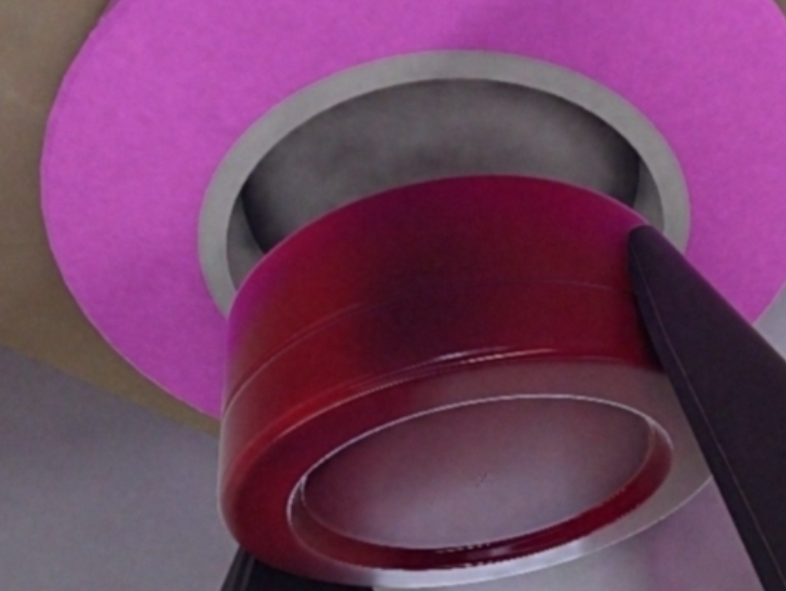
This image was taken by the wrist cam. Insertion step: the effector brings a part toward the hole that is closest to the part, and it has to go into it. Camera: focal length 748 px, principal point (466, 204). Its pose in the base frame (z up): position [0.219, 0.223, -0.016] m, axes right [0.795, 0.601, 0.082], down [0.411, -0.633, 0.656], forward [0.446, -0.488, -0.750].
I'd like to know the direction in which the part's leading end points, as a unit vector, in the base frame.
[-0.10, 0.02, -0.99]
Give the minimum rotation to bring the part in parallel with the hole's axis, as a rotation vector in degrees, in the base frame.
[-1, -6, 0]
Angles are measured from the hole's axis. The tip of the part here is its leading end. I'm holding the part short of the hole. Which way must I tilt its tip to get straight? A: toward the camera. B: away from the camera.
B
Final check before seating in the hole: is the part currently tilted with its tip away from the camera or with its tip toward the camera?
It is tilted with its tip 5° toward the camera.
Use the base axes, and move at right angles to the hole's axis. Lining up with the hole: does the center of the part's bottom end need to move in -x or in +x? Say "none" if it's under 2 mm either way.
none
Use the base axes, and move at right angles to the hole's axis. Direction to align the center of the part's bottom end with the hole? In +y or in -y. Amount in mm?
+y, 1.5 mm
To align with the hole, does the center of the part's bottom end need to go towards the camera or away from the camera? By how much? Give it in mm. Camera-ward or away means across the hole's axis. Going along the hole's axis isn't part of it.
towards, 2.1 mm
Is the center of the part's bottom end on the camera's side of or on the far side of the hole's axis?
far side
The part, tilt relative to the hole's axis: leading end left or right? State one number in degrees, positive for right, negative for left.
-3
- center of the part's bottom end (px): (457, 334)
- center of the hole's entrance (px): (449, 264)
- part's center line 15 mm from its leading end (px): (481, 476)
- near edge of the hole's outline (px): (432, 78)
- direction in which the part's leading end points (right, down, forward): [-0.15, -0.71, 0.69]
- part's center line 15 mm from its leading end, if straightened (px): (470, 471)
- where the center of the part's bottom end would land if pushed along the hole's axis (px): (452, 277)
